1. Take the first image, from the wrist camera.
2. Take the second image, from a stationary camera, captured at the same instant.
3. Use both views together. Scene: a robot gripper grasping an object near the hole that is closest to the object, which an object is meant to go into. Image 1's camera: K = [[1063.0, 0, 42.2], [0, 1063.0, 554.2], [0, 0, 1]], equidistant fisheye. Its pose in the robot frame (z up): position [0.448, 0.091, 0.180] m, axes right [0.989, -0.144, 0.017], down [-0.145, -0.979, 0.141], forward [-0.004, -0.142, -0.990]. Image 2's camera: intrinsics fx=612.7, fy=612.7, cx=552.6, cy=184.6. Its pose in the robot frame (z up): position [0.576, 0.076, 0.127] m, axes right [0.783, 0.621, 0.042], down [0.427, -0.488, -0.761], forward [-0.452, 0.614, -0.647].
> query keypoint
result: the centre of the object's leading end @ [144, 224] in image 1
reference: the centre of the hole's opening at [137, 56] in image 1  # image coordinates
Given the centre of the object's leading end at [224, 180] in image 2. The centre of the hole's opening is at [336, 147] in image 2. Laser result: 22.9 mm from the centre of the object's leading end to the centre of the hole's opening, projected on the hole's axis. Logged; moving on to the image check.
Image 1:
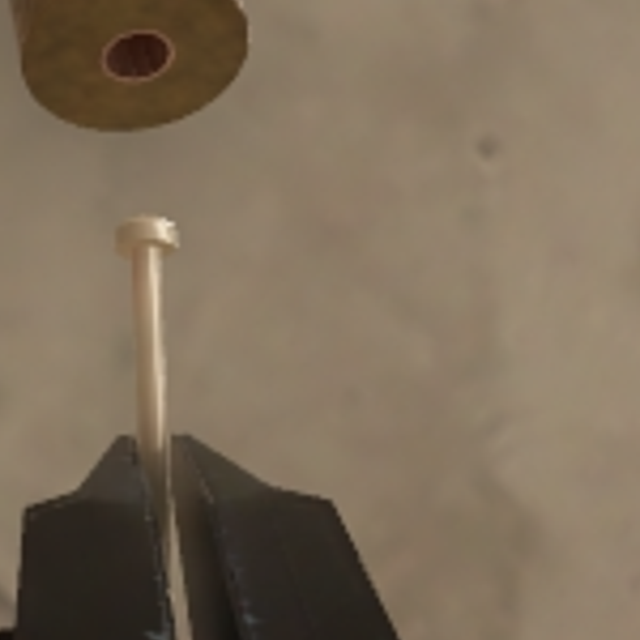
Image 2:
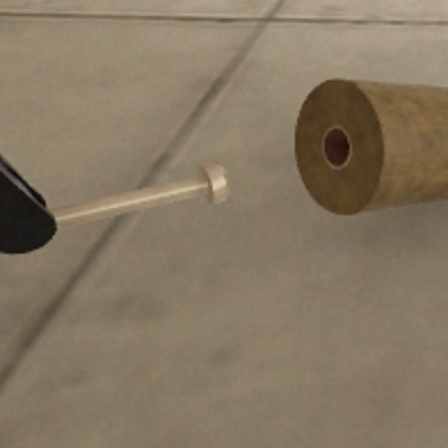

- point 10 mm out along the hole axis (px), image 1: [152, 108]
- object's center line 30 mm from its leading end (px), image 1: [152, 453]
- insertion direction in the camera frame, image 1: [-0.14, -0.93, 0.33]
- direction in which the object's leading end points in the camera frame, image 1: [-0.01, -1.00, 0.09]
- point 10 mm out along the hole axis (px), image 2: [297, 148]
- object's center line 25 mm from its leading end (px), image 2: [73, 214]
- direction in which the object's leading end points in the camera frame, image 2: [0.69, -0.24, 0.68]
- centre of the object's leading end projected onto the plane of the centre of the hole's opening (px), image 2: [320, 173]
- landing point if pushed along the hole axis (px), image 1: [113, 98]
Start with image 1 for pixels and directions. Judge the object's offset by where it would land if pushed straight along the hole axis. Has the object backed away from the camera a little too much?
Yes
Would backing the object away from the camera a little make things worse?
Yes
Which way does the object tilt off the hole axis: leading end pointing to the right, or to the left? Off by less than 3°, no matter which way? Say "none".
right
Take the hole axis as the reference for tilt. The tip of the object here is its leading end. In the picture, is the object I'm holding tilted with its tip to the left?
No
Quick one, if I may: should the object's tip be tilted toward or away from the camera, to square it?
Away
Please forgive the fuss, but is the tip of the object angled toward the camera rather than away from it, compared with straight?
Yes
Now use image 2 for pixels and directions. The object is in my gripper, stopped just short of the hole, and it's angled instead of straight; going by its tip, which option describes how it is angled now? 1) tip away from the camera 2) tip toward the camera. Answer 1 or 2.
2
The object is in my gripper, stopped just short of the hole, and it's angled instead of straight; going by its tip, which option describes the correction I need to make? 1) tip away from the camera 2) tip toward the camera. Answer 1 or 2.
1
